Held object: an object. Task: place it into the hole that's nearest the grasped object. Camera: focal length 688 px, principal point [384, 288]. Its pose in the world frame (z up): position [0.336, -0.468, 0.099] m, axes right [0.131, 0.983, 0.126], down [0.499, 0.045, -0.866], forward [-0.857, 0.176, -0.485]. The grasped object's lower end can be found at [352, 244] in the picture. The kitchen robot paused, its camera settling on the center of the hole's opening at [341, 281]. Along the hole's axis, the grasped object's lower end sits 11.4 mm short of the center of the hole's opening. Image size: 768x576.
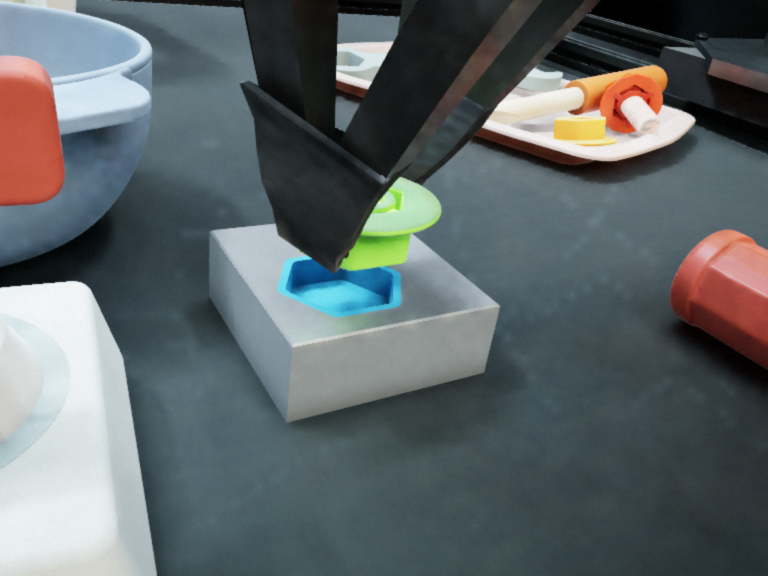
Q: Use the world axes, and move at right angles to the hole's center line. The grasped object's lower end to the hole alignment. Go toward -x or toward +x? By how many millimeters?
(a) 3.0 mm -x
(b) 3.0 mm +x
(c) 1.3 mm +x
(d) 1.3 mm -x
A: a
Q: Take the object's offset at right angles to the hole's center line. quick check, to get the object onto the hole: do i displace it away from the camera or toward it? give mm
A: away from the camera, 2.8 mm
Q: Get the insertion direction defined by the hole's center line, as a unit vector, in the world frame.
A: [0.00, 0.00, -1.00]
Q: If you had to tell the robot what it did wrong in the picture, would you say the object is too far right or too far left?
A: I'd say it's too far right.
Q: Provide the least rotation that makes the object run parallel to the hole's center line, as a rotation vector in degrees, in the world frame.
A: [0, 1, 0]
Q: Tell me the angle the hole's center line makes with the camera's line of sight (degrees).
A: 61
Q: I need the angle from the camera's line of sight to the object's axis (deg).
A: 65
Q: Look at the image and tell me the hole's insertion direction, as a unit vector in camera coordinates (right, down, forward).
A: [-0.13, 0.87, 0.48]
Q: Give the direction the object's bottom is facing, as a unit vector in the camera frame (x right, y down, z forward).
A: [-0.12, 0.87, 0.47]
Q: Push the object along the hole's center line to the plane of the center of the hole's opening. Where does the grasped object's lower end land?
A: [347, 288]
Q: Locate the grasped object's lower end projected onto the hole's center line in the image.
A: [346, 238]
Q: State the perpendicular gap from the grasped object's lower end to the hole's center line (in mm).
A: 3.3
